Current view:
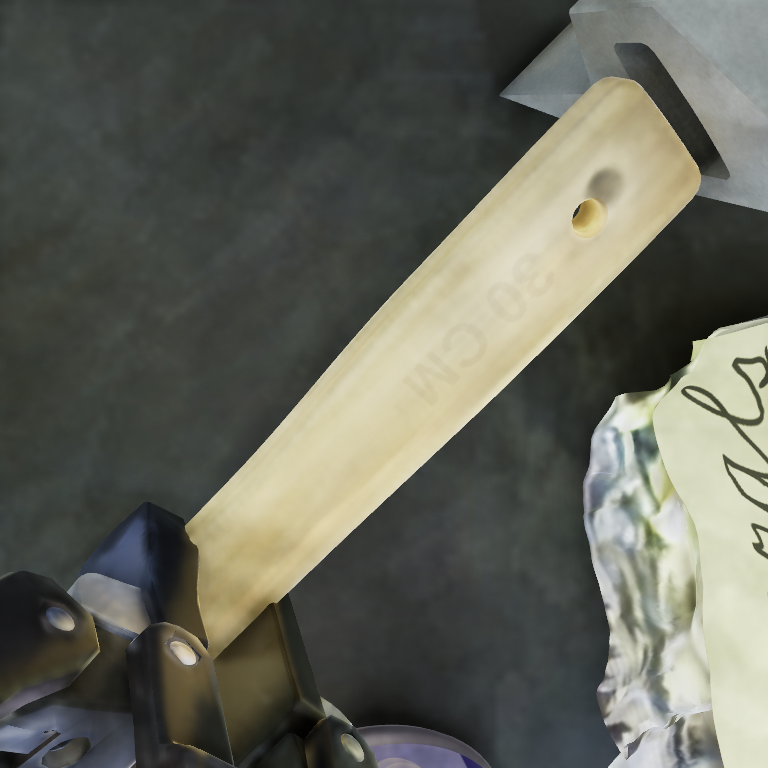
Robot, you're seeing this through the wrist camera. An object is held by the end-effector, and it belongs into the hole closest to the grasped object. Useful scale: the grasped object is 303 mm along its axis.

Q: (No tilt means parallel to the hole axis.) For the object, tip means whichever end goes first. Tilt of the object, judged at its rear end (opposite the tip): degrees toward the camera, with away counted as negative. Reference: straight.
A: -4°
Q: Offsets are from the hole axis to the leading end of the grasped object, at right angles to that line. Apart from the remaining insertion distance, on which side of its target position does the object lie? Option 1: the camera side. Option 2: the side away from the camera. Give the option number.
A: 1
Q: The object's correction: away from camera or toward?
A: Away from the camera.
